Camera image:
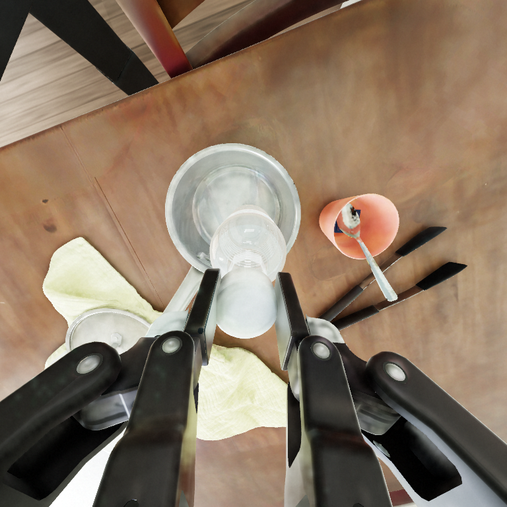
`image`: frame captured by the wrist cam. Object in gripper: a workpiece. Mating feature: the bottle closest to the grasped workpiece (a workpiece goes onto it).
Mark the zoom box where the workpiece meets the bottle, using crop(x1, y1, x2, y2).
crop(190, 240, 290, 340)
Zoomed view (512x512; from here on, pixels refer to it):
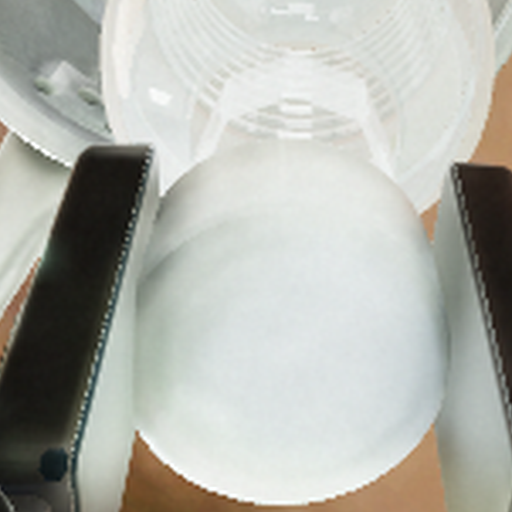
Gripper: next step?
Move the workpiece 2 mm nearer to the camera. Then push it straight on.
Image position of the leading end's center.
[285, 275]
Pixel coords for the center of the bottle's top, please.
[292, 182]
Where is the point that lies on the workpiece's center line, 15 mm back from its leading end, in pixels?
[284, 356]
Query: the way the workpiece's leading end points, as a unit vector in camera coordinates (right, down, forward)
[-0.03, -0.27, 0.96]
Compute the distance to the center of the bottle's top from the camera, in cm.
12.4 cm
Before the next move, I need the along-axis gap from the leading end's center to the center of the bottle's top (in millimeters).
20 mm
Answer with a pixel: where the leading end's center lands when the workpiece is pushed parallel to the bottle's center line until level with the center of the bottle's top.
[289, 194]
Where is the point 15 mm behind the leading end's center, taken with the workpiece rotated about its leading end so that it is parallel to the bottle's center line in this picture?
[280, 359]
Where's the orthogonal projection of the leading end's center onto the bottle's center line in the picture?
[288, 261]
